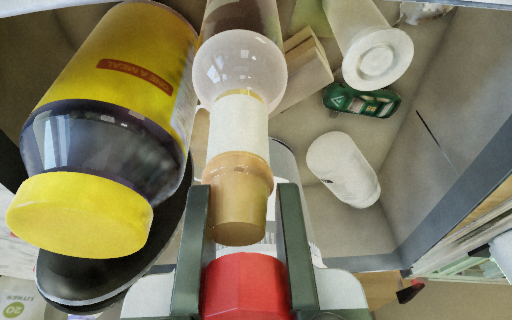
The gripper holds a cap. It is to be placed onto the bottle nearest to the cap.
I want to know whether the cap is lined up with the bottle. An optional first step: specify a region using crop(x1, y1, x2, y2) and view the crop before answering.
crop(150, 160, 310, 320)
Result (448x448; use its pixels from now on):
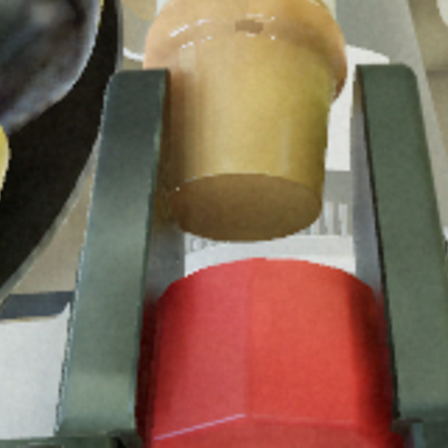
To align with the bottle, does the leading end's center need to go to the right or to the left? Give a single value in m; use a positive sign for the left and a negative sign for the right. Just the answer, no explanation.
0.003
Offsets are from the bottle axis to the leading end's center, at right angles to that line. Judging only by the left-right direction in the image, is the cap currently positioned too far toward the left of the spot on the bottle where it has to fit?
No
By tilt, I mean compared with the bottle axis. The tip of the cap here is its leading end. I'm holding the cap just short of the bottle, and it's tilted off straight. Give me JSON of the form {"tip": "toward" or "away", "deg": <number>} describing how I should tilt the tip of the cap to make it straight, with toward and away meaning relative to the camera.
{"tip": "toward", "deg": 8.5}
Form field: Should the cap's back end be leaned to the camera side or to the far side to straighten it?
The back end should be leaned 8.5° to the far side.
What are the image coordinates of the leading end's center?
(268, 316)
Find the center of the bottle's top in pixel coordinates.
(242, 211)
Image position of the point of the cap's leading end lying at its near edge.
(270, 255)
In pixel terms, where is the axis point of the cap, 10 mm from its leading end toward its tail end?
(268, 417)
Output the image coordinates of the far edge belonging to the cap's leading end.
(266, 366)
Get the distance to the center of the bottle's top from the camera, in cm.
9.3 cm
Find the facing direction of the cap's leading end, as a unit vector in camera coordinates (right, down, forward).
[-0.03, -0.66, 0.75]
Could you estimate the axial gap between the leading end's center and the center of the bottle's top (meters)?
0.012
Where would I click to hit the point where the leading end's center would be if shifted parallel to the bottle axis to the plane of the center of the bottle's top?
(268, 212)
